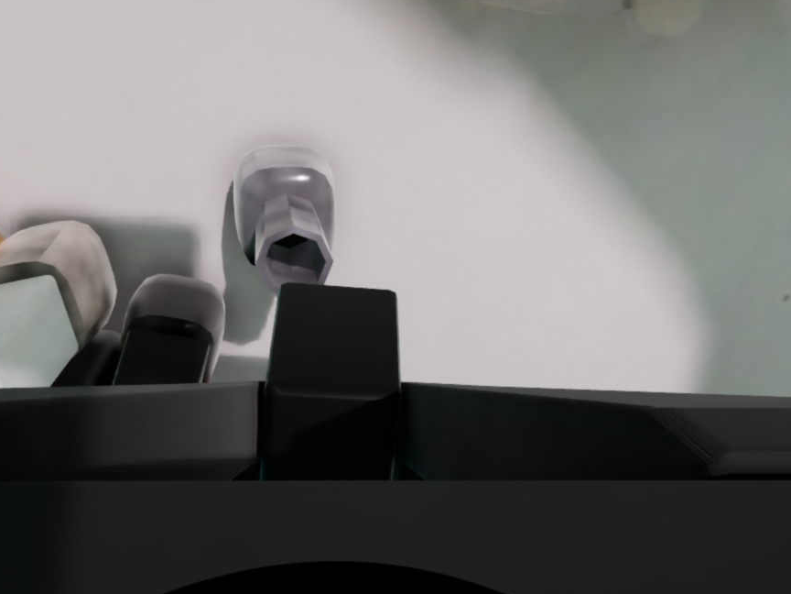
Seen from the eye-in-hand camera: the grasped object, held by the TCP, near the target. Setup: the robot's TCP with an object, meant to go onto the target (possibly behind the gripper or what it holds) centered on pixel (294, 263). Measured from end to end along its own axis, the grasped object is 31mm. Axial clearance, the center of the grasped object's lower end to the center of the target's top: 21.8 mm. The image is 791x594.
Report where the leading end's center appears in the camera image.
[334, 341]
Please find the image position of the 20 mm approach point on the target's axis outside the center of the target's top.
[300, 302]
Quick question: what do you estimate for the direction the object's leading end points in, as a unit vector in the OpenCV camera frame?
[-0.03, -0.28, 0.96]
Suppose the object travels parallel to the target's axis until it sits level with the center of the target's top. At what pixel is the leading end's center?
[322, 292]
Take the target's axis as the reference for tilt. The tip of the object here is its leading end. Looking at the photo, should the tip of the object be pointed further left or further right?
It should be pointed further left.
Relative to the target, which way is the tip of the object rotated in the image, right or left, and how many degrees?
Right, 7 degrees
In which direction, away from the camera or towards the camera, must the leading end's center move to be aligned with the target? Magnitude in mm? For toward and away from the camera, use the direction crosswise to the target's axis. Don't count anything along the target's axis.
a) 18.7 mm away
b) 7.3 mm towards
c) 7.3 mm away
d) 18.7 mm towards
b
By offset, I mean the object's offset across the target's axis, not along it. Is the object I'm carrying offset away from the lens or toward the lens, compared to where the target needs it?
It's offset away from the lens.
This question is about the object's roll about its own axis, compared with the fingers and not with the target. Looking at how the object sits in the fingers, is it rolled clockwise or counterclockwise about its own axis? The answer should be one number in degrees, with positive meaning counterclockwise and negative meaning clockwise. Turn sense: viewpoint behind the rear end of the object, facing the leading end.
-3
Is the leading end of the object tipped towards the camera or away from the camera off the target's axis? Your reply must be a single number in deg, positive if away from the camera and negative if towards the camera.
3
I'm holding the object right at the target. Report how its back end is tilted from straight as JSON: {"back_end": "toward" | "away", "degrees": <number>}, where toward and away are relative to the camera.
{"back_end": "toward", "degrees": 3}
